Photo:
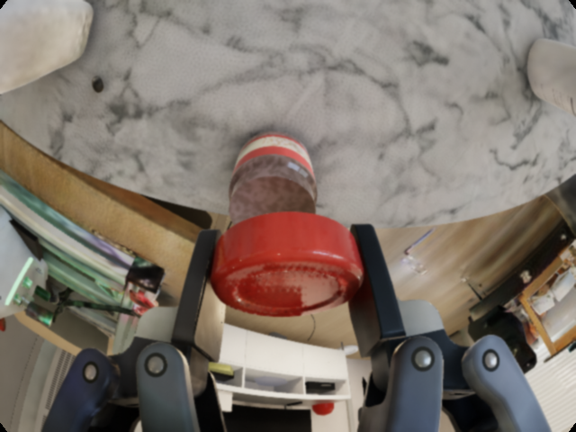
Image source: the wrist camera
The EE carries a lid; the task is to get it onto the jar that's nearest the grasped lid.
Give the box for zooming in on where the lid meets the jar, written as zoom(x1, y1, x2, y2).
zoom(160, 90, 470, 400)
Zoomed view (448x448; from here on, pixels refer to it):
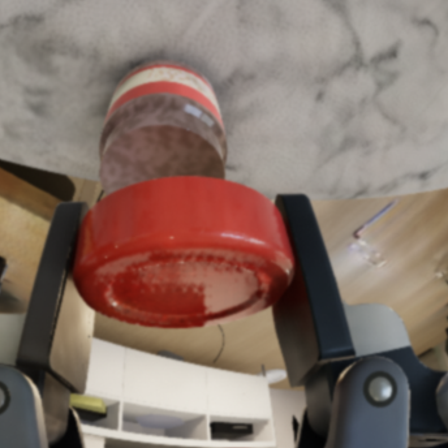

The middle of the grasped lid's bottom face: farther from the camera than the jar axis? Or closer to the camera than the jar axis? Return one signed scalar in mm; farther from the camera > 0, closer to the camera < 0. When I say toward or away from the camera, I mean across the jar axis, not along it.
-12.0

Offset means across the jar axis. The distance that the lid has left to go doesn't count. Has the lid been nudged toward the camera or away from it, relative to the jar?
Toward it

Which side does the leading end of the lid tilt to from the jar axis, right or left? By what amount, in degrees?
left, 2 degrees

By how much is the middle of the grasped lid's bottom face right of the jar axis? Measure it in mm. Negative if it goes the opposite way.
+5.4

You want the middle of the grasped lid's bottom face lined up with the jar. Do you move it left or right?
left

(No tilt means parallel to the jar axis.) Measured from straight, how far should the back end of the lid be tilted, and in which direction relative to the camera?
10°, toward the camera
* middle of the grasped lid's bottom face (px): [182, 243]
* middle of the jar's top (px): [162, 179]
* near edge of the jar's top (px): [161, 124]
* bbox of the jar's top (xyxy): [99, 125, 225, 223]
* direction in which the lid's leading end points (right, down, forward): [-0.04, -0.76, 0.65]
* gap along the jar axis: 36.5 mm
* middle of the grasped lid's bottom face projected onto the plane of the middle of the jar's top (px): [180, 148]
